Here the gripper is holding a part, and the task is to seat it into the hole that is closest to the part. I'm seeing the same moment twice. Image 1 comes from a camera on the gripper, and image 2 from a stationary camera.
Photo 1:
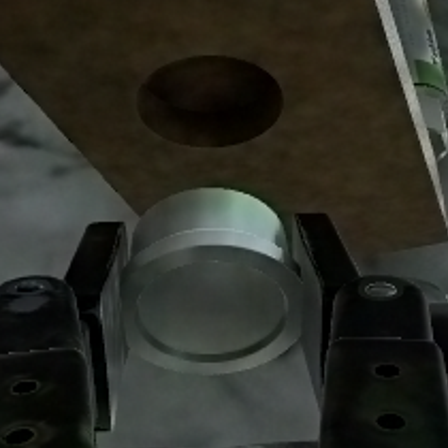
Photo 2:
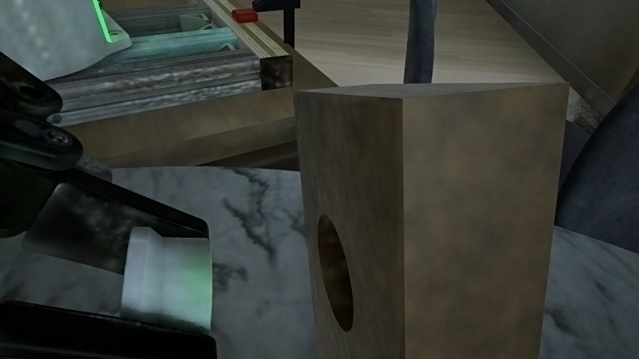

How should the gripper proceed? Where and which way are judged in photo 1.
Swing the part's tail end 16° farther from the camera, pivoting on its leading end. Then guide it straight in.
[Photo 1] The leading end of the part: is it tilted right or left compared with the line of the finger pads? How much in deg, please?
0°
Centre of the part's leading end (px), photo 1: (208, 244)
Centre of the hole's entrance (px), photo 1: (209, 104)
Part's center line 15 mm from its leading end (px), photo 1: (211, 306)
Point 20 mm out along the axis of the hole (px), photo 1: (210, 185)
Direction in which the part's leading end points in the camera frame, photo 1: [-0.04, -0.64, 0.77]
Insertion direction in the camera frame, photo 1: [-0.01, -0.83, 0.56]
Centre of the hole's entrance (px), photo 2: (333, 271)
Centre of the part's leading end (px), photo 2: (204, 297)
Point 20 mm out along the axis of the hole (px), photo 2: (258, 287)
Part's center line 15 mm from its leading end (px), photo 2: (135, 301)
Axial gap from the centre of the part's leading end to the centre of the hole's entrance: 33.2 mm
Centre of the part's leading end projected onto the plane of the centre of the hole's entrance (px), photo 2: (332, 270)
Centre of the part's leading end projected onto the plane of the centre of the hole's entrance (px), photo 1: (207, 105)
